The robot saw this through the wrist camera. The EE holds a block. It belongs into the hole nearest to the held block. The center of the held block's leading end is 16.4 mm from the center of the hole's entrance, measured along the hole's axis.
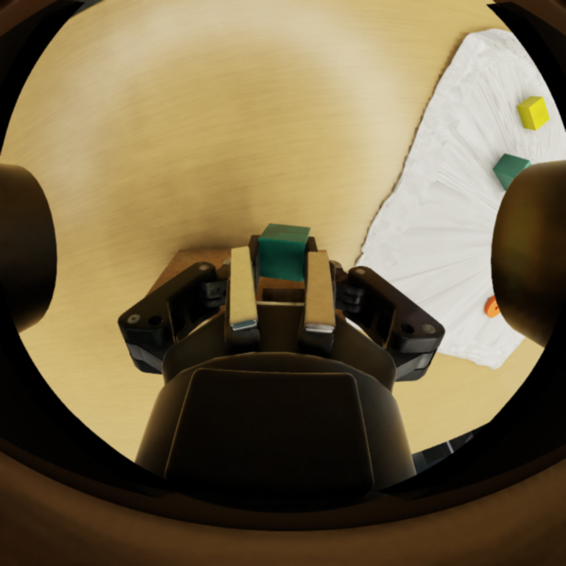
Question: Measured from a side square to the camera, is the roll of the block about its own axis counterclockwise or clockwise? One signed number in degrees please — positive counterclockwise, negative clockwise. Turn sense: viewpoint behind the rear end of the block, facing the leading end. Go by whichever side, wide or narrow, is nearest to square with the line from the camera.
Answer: -11
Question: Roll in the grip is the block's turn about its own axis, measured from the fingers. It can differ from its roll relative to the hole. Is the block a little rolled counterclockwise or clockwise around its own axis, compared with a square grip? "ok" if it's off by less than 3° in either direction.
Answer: clockwise
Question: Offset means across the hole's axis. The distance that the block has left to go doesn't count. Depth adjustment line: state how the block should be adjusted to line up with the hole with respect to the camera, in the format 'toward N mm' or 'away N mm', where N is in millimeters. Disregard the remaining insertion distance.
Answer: toward 12.6 mm
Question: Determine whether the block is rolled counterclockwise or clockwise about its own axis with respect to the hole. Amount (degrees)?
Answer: clockwise, 12°
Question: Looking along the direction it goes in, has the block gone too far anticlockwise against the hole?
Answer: No
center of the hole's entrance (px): [283, 299]
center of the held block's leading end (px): [284, 269]
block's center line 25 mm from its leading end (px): [285, 235]
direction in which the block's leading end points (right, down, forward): [-0.02, 0.84, 0.53]
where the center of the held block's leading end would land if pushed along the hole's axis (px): [284, 289]
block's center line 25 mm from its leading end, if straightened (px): [284, 235]
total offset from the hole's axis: 1.26 cm
